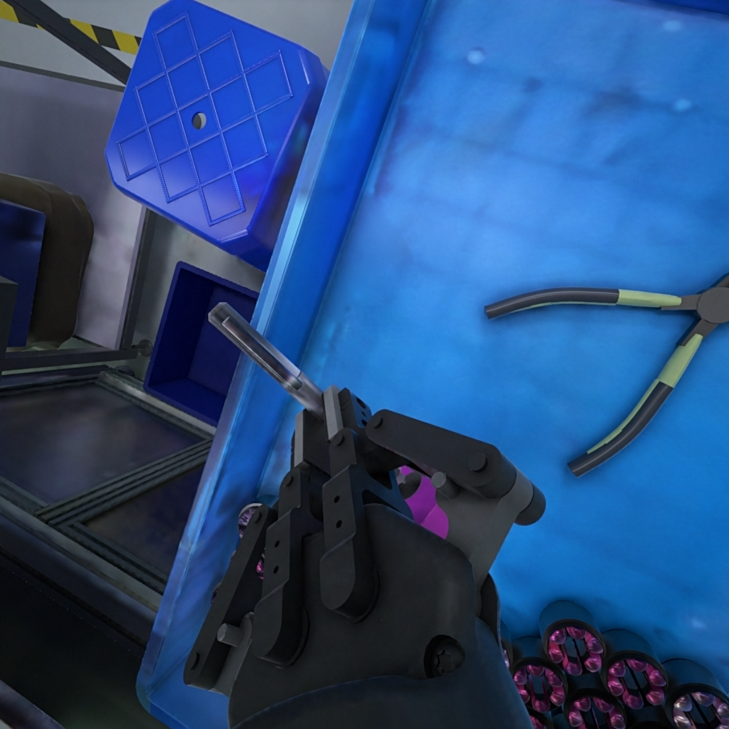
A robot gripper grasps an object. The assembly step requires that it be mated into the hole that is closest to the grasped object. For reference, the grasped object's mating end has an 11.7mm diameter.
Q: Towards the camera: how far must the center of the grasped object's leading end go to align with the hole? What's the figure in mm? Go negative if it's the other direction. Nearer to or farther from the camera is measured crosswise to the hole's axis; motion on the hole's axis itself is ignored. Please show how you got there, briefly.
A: Leading end at (405, 482), hole at (408, 485)
Gap along the axis ≈ 3.8 mm
Pushed straight in, it lands at (410, 487)
Its miss has a component of 2.1 px closer to the camera
Scale that way ≈ 1.05 px/mm
Offset = 2.1 / 1.05 = 2.0 mm
So: -2.0

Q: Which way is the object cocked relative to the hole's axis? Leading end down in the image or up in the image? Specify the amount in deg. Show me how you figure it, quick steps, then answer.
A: Leading end at (405, 482)
50 mm back along its center line: (340, 423)
If it were straight, that would be at (340, 422)
The difference has a component of 1.0 px down in the image
At about 2.05 px/mm, that's 1.0 / 2.05 = 0.5 mm
Its back end leans asin(0.5 / 50) = 1° that way, so its leading end points up in the image
So: 1° up

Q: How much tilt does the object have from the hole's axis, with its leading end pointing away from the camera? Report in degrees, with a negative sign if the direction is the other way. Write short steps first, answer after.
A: If it were straight, the object would be seen about 58° from end-on
It's seen about 57° from end-on
Its back end leans 58 - 57 = 1° closer to the camera, so its leading end points farther from the camera
So: 1

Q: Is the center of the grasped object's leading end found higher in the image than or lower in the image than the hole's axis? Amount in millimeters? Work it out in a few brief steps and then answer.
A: Leading end at (405, 482), hole at (408, 485)
Gap along the axis ≈ 3.8 mm
Pushed straight in, it lands at (410, 487)
Its miss has a component of 0.0 px down in the image
Scale that way ≈ 1.89 px/mm
Offset = 0.0 / 1.89 = 0.0 mm
So: 0.0 mm

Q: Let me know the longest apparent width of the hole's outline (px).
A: 32

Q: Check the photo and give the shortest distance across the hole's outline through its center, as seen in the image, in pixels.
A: 18

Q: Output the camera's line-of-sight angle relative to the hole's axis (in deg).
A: 57
